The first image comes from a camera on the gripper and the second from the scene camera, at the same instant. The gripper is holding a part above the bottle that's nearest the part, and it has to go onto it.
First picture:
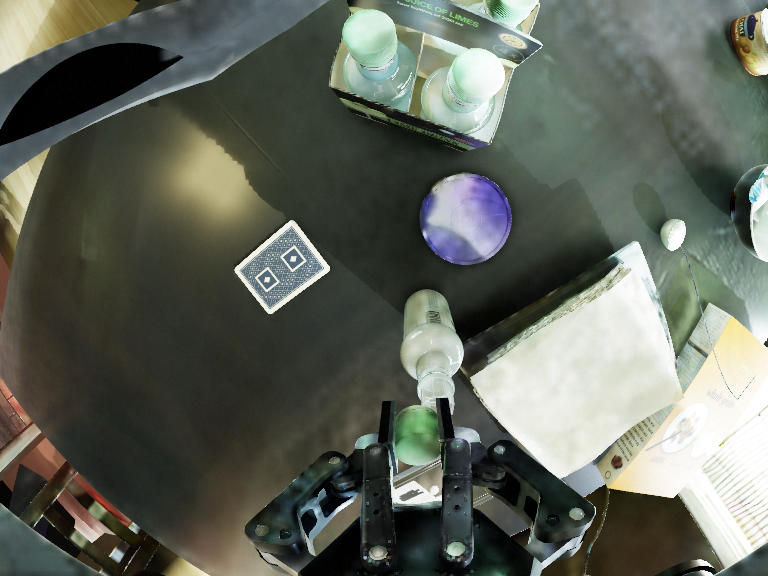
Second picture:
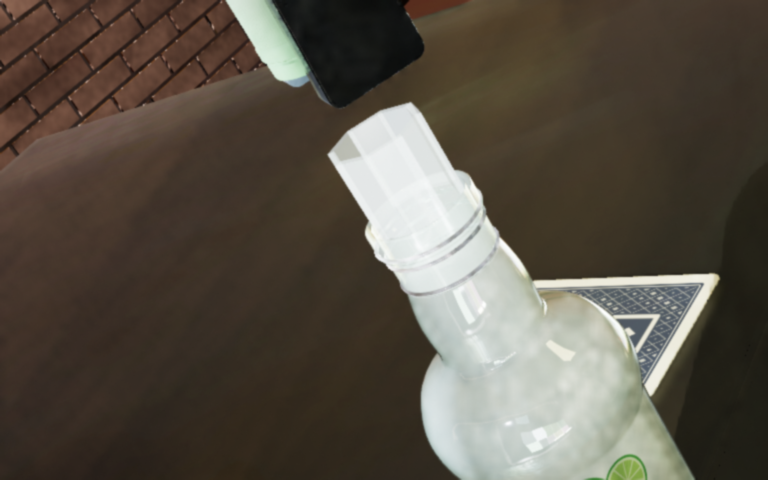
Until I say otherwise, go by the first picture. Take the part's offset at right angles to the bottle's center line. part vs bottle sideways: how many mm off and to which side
12 mm, left
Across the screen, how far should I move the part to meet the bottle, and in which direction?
12 mm to the right
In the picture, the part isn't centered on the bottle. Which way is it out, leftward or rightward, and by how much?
Leftward, 12 mm
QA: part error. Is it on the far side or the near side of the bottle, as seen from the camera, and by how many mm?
Near side, 4 mm
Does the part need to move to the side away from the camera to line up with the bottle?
Yes
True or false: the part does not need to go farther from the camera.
False
